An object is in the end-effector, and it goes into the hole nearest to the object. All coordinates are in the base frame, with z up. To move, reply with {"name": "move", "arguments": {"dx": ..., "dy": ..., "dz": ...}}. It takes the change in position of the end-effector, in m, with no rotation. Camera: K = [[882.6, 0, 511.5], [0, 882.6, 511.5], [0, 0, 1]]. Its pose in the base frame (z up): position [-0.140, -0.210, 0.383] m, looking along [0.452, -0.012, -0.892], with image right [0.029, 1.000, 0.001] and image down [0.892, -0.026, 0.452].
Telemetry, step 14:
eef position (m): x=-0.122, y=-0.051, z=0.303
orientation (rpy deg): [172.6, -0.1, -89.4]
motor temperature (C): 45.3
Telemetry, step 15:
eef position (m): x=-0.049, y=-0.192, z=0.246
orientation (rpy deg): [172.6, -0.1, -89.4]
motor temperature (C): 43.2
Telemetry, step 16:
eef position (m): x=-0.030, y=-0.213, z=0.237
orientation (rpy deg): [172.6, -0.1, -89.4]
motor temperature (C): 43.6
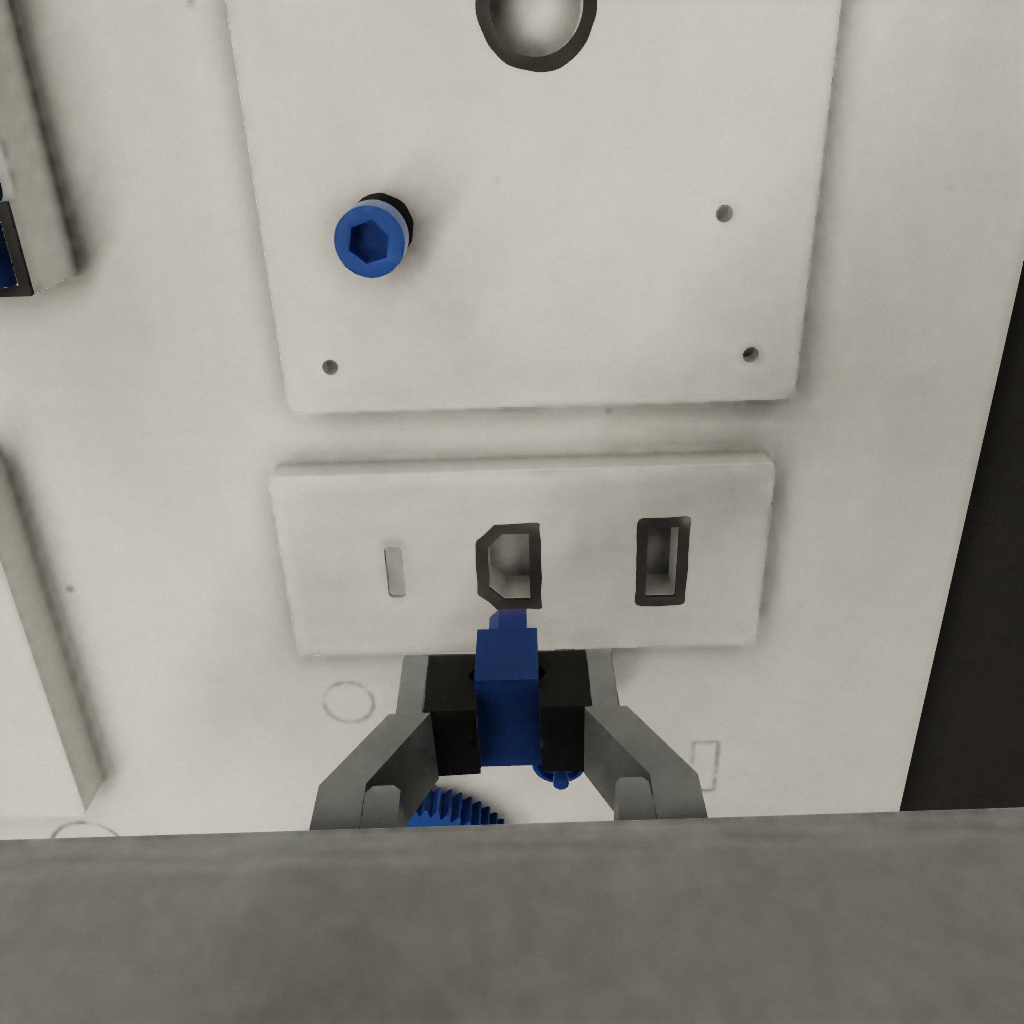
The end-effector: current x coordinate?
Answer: -0.030 m
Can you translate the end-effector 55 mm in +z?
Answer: {"name": "move", "arguments": {"dx": 0.000, "dy": 0.000, "dz": 0.055}}
